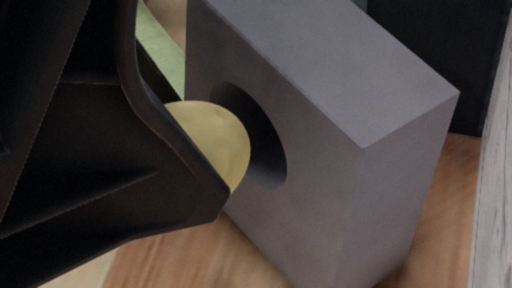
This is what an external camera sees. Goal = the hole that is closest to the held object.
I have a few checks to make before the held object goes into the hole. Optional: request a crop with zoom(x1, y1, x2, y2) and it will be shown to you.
zoom(140, 30, 350, 240)
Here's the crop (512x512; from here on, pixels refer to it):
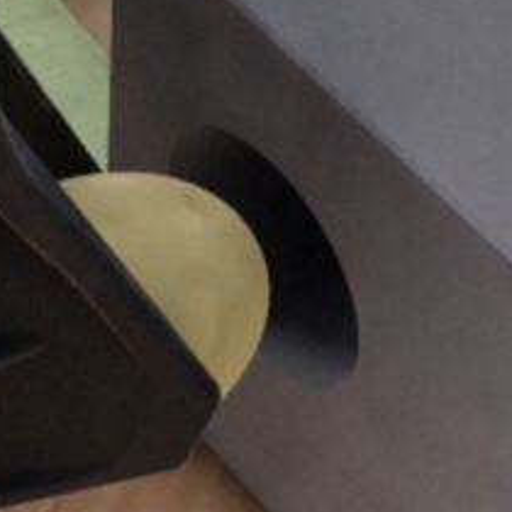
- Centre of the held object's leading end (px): (244,243)
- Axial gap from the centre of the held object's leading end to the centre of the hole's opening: 2.5 mm
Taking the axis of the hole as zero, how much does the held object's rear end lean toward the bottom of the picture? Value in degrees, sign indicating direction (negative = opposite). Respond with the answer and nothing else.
-1
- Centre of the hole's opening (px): (260,258)
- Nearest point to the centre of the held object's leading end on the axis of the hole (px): (244,267)
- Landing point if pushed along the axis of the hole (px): (261,234)
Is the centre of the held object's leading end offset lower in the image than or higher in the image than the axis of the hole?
Higher
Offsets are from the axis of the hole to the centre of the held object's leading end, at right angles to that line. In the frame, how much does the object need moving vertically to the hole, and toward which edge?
2.5 mm, toward the bottom edge
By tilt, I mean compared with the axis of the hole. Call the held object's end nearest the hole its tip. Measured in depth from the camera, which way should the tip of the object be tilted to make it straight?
Toward the camera
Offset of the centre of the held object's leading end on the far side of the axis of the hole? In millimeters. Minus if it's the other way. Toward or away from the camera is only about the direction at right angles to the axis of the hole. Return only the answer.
-3.1
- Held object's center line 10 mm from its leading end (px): (176,277)
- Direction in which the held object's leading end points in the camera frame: [0.77, -0.40, 0.49]
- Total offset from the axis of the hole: 4.0 mm
